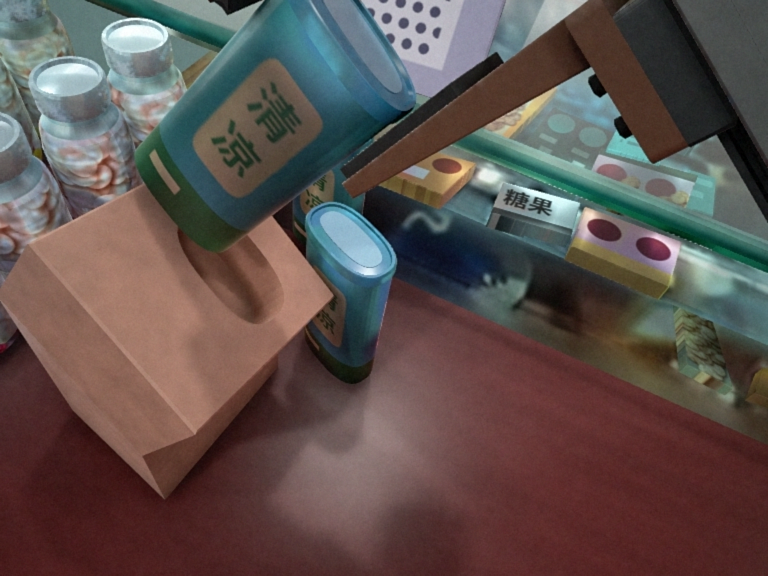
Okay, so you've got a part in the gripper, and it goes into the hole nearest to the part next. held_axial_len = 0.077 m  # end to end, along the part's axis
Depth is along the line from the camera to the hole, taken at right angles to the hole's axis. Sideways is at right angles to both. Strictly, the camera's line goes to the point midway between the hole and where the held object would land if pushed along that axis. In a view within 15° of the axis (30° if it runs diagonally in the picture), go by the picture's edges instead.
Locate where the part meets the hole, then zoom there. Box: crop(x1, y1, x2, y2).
crop(0, 0, 470, 470)
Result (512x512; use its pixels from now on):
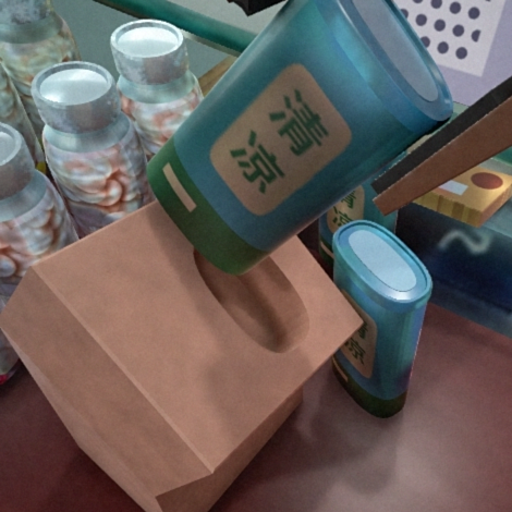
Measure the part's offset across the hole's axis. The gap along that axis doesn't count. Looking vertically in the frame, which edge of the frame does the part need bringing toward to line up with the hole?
The bottom edge
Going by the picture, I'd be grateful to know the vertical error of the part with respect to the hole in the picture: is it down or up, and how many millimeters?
Up, 24.4 mm
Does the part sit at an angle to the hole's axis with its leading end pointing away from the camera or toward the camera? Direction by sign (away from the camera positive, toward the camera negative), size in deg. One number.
-5
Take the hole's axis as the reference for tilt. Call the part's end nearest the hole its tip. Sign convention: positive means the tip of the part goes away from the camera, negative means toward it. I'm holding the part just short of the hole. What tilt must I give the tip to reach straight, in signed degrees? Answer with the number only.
5
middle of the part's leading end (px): [205, 214]
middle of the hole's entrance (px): [254, 288]
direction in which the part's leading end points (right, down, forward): [-0.70, 0.38, 0.61]
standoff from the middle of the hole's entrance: 7.5 mm
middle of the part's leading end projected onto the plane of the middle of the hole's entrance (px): [193, 225]
